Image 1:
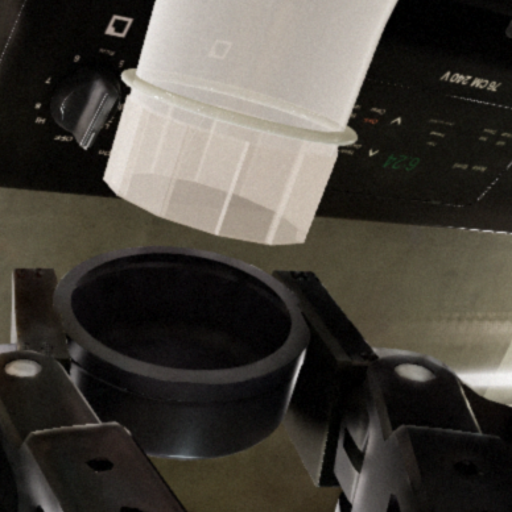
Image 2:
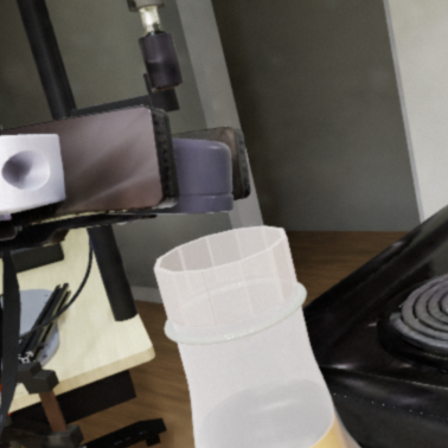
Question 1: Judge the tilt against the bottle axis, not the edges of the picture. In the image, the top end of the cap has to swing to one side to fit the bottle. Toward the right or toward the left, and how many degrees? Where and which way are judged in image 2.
Toward the left, 14.8°
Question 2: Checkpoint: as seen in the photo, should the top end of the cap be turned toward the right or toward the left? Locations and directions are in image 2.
left
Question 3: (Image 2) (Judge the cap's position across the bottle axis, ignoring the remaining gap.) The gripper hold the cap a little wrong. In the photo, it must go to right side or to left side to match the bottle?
Right side
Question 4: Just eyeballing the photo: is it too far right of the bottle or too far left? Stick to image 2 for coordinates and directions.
It's too far left.
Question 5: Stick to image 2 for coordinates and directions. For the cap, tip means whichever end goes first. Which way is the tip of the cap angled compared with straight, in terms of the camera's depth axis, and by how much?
Toward the camera, 6.4°
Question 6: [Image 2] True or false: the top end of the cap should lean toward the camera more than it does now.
True
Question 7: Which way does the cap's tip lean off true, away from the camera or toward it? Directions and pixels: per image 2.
Toward
